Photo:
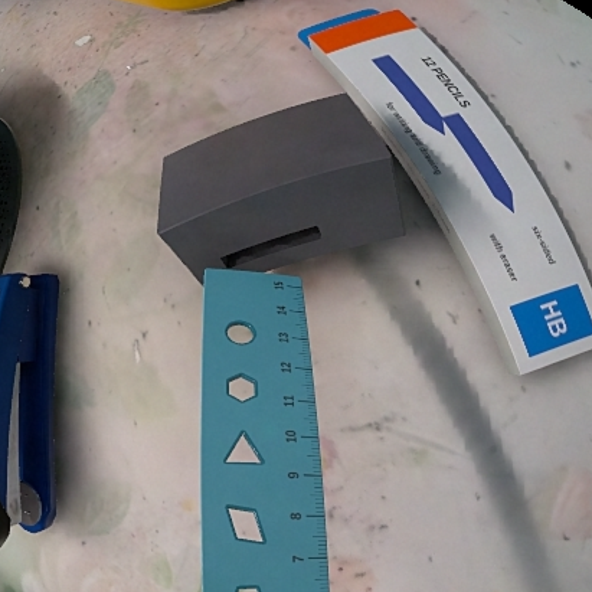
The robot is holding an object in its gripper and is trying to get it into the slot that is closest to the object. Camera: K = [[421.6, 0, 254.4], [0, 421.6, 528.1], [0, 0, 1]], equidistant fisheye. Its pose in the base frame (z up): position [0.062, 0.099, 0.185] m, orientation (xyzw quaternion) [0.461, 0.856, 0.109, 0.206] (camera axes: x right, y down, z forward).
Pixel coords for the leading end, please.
(253, 273)

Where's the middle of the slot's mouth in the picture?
(270, 246)

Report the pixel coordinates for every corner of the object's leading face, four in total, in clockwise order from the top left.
(204, 267), (301, 276), (300, 280), (204, 271)

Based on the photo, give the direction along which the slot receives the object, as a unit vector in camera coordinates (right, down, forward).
[-0.10, -0.98, 0.19]

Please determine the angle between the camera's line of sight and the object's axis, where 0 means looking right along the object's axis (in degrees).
45.3

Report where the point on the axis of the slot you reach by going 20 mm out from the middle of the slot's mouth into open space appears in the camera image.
(278, 287)

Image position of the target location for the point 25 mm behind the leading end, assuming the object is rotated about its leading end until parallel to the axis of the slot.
(262, 335)

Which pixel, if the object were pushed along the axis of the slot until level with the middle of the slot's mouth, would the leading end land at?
(248, 241)

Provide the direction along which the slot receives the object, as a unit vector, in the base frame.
[-0.60, -0.62, -0.51]

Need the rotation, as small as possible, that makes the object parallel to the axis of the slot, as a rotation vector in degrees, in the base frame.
[-2, -1, 3]

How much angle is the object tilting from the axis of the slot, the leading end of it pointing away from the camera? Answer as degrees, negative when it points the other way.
-0.4

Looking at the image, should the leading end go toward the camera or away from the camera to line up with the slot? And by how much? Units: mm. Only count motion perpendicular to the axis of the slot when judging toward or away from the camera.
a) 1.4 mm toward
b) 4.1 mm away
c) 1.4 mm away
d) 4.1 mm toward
b

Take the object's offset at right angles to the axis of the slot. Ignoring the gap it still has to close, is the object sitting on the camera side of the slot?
Yes

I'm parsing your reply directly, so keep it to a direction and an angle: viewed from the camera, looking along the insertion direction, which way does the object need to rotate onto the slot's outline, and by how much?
counterclockwise 32.3°

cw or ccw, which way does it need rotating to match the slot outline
ccw

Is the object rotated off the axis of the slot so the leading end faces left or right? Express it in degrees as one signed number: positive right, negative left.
3.5

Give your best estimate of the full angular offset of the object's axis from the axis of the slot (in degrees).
3.6
